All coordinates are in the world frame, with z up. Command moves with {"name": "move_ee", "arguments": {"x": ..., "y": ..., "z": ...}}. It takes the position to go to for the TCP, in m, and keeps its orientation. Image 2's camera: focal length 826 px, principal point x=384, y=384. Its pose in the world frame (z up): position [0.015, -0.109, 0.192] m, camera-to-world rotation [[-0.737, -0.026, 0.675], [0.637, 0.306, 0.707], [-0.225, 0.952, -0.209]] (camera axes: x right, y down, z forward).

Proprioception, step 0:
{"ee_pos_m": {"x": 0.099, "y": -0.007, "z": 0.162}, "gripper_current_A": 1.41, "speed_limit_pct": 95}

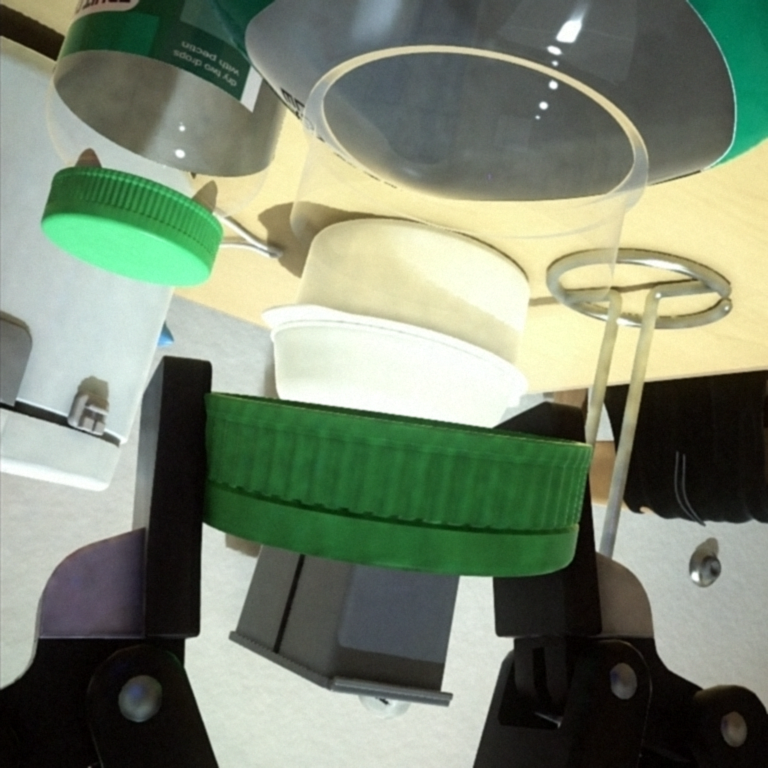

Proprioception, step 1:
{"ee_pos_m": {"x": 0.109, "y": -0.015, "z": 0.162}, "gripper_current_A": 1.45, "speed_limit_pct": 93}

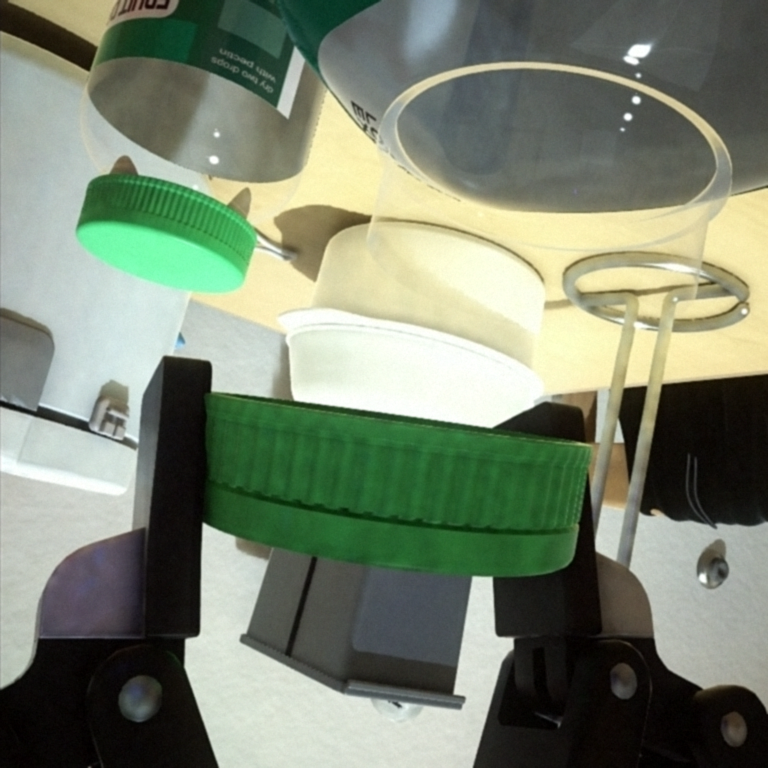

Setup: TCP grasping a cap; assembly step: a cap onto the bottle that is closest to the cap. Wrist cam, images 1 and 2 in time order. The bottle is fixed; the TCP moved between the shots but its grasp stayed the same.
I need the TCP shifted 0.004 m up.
{"name": "move_ee", "arguments": {"x": 0.109, "y": -0.015, "z": 0.166}}
